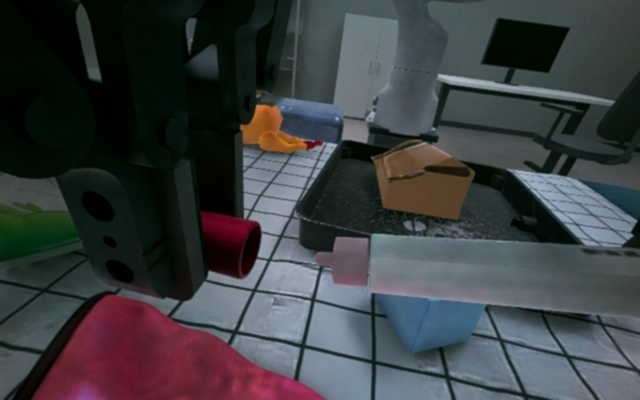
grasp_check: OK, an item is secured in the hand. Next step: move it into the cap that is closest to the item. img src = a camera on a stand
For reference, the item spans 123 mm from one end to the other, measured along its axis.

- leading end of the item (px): (314, 258)
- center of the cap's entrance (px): (251, 250)
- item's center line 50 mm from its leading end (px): (519, 273)
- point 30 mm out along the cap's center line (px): (357, 274)
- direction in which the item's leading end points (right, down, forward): [-0.98, -0.03, 0.22]
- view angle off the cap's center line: 72.6°
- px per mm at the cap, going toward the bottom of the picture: 3.7
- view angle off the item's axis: 76.9°
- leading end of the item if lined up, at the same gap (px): (312, 264)
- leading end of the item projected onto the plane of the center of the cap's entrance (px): (253, 244)
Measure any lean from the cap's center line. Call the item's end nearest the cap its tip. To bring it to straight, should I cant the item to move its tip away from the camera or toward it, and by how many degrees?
Tip toward the camera, 8.5°
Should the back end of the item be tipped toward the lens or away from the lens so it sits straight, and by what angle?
Away from the lens, 8.5°
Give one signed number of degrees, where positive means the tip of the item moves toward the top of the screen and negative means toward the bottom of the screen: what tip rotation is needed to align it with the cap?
7.9
